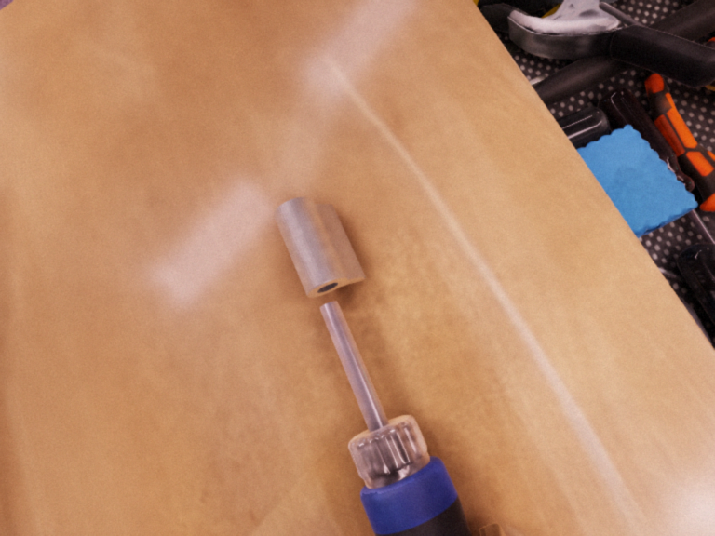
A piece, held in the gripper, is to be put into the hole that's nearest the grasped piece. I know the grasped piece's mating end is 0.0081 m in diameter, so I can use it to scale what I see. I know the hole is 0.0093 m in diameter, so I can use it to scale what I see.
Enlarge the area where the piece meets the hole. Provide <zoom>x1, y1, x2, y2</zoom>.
<zoom>260, 240, 370, 350</zoom>
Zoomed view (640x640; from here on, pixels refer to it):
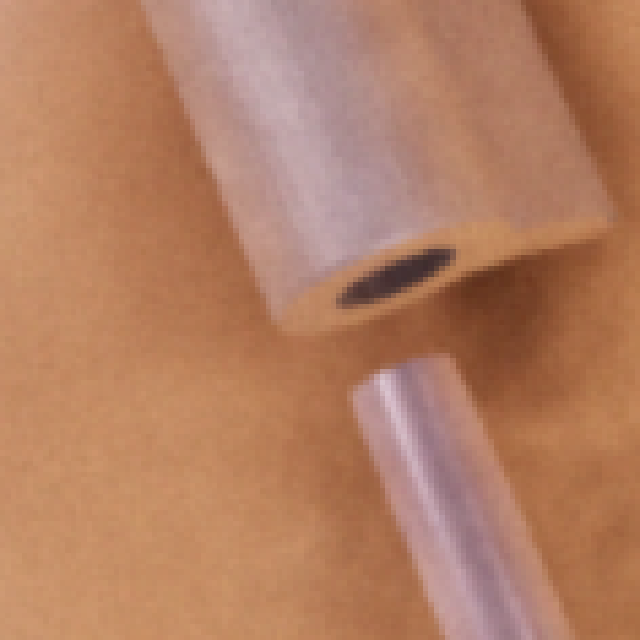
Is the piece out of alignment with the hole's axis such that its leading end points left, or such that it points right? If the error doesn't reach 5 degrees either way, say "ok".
ok
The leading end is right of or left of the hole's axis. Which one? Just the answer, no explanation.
left
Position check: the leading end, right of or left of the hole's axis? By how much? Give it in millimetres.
left, 2.5 mm
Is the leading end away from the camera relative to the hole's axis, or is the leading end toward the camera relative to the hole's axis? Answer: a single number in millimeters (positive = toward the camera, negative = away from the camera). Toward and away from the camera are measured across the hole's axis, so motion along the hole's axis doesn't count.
-0.4
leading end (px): (400, 376)
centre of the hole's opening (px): (396, 278)
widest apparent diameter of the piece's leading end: 111 px
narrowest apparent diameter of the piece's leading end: 22 px
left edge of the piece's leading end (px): (348, 398)
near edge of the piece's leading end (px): (395, 365)
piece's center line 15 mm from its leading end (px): (482, 574)
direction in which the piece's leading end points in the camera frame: [-0.40, -0.88, 0.25]
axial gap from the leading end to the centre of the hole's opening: 6.5 mm
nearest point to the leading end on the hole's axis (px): (432, 361)
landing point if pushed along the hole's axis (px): (364, 293)
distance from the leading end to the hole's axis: 2.5 mm
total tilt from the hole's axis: 0 degrees
